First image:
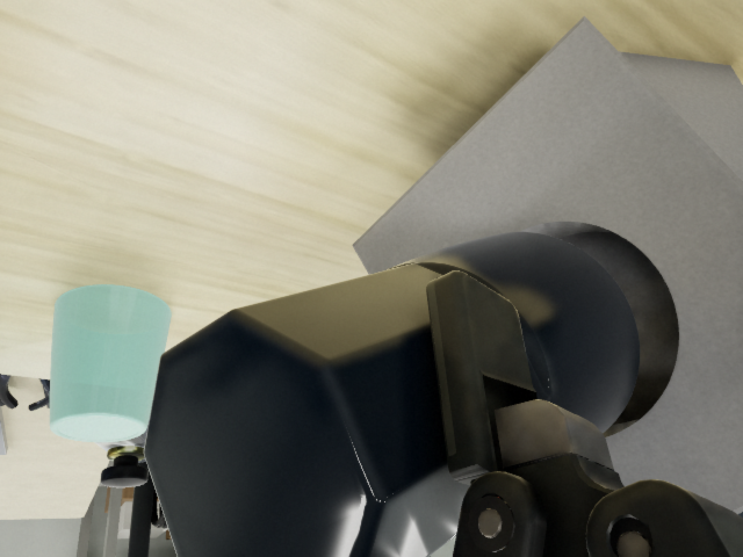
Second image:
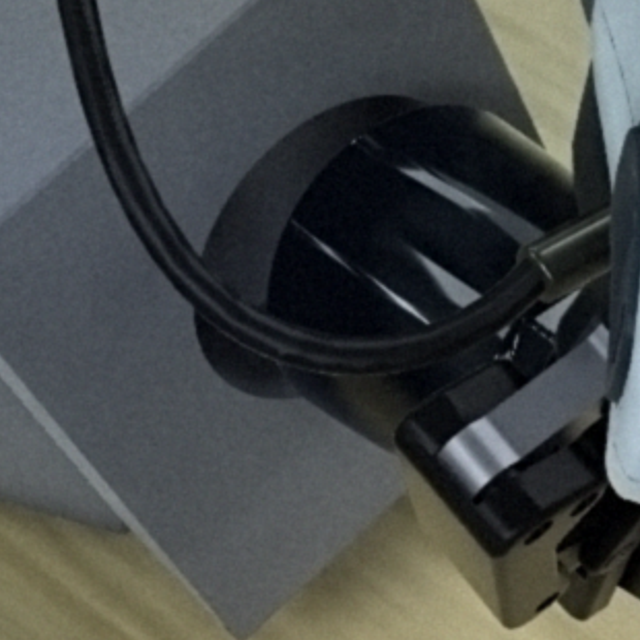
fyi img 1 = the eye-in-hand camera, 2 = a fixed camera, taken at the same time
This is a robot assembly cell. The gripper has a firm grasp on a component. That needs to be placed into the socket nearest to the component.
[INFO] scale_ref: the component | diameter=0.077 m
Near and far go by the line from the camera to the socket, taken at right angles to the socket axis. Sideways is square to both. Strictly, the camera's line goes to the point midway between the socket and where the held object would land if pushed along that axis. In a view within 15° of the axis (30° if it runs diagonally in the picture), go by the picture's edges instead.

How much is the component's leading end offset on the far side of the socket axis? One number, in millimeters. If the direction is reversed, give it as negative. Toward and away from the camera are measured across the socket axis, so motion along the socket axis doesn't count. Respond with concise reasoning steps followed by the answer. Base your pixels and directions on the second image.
The second image: leading end at [409, 264], socket at [338, 251]
The first image: leading end at [520, 343], socket at [557, 330]
Let g be the gap along the axis, d the offset away from the second image's camera, and s the offset downward in the second image
s ≈ -7.8 mm
In the second image it looks 14.2 mm out along the axis: 0.75 g + 0.66 d + 0.01 s = 14.2
In the first image it looks 3.2 mm across the axis (down is positive): -0.74 d - 0.68 s = 3.2
Solving: g = 16.5 mm, d = 2.8 mm
So: 2.8
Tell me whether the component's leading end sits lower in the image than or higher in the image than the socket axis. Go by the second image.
higher
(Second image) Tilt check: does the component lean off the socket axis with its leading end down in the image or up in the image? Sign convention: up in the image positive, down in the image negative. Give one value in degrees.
-3
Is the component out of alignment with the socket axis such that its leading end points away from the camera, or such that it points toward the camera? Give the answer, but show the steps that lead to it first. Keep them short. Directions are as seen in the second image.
Leading end at [409, 264]
30 mm back along its center line: [488, 317]
If it were straight, that would be at [492, 329]
The difference has a component of 9.6 px toward the camera
At about 2.8 px/mm, that's 9.6 / 2.8 = 3.4 mm
Its tail end leans asin(3.4 / 30) = 7° that way, so its leading end points away from the camera
So: away
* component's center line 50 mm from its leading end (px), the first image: [457, 373]
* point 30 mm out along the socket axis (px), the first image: [524, 333]
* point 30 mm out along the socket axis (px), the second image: [417, 315]
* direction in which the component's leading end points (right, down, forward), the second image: [-0.55, -0.40, 0.73]
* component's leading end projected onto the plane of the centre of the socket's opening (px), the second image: [365, 229]
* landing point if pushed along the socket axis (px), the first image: [538, 341]
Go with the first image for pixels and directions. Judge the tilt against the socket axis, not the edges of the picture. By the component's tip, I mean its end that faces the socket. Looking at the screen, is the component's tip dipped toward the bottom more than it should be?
No
